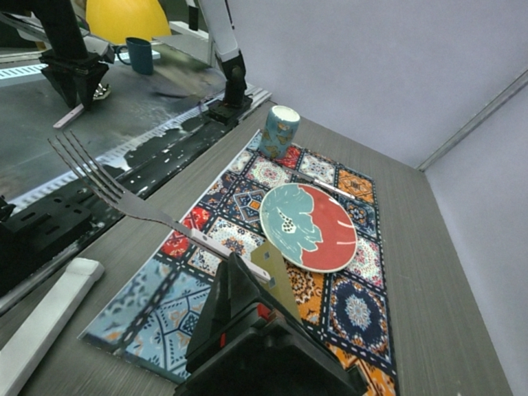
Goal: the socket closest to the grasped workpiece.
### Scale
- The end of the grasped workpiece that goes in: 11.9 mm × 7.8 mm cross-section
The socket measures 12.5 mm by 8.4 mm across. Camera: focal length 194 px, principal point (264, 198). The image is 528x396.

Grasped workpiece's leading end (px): (267, 278)
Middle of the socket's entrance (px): (272, 282)
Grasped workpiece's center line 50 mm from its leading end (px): (240, 262)
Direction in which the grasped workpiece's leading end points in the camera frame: [0.59, 0.57, 0.57]
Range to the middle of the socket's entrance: 26.5 cm
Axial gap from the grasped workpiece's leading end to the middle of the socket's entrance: 14.1 mm
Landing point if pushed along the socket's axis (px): (274, 284)
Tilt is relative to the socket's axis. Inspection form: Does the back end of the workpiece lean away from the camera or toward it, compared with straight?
The back end leans 8° toward the camera.
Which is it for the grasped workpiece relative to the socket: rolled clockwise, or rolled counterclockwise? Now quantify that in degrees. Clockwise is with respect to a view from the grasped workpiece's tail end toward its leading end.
Hard to tell from this view: somewhere between 20° clockwise and 16° counterclockwise. I'd look again from closer, or from another side.
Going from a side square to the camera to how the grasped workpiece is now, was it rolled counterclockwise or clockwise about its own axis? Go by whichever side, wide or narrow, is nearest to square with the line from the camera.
Clockwise
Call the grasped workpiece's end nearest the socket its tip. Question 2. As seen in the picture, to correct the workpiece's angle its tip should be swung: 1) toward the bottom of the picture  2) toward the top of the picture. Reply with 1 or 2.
1
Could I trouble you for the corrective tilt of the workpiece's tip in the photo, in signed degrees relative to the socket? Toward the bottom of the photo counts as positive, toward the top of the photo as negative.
+5°
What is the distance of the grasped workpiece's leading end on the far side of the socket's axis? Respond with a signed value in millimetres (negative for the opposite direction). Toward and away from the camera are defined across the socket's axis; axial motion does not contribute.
-5.7
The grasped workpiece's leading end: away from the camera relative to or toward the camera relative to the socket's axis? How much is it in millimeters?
Toward, 5.7 mm
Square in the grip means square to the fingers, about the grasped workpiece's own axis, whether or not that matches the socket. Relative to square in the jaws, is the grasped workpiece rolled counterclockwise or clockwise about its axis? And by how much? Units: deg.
Can't tell exactly from this view: somewhere between 10° clockwise and 25° counterclockwise. I'd look again from closer, or from another side.
